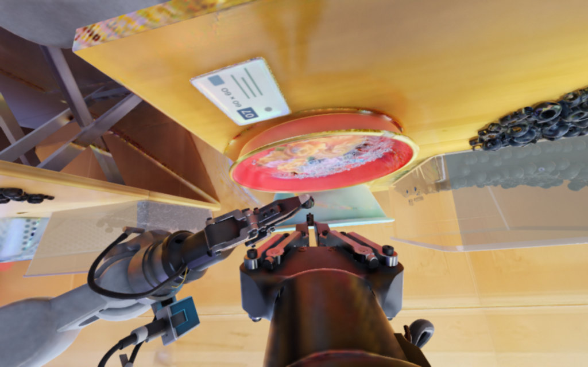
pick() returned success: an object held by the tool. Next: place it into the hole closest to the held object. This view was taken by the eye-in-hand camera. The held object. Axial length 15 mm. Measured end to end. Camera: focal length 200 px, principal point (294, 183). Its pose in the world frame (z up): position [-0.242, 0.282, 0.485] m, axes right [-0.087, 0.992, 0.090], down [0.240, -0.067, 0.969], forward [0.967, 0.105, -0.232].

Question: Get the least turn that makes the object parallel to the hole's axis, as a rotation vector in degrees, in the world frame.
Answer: [-4, 2, 0]

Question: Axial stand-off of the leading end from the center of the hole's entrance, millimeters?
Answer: 6.2 mm

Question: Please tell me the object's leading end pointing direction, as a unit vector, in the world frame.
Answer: [0.04, 0.07, -1.00]

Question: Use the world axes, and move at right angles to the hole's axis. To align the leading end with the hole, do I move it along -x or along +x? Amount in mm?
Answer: Hard to tell from this view: somewhere between 2.0 mm +x and 27.0 mm +x. I'd look again from closer, or from another side.

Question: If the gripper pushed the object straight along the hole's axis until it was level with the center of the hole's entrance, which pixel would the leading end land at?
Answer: (309, 207)

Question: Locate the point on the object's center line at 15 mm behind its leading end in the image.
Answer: (310, 226)

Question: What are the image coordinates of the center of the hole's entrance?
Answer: (307, 208)

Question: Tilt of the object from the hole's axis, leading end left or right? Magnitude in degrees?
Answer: Right, 3 degrees

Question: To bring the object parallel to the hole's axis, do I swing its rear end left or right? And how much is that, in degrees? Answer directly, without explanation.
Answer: Right, 3 degrees

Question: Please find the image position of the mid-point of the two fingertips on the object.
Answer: (310, 222)

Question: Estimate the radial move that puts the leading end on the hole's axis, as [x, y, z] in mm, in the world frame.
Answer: [7.0, -0.9, 0.0]

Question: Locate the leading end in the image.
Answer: (309, 212)

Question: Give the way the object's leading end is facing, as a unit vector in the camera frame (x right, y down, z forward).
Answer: [-0.03, -0.96, 0.28]

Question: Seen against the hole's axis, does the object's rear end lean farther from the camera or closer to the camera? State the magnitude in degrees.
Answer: Hard to tell from this view: probably between 8 degrees closer and 26 degrees farther. I'd look again from closer, or from another side.
